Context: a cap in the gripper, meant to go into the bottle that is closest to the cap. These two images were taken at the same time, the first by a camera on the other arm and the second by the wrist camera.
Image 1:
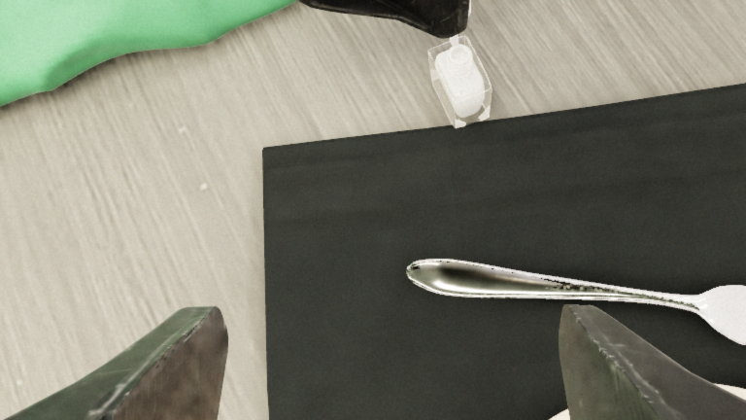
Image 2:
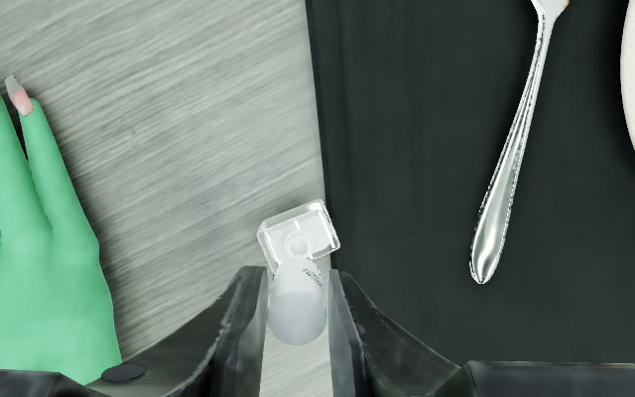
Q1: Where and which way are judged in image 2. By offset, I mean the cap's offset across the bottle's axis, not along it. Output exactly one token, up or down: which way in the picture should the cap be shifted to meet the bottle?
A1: up
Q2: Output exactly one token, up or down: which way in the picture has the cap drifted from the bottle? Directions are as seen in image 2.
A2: down
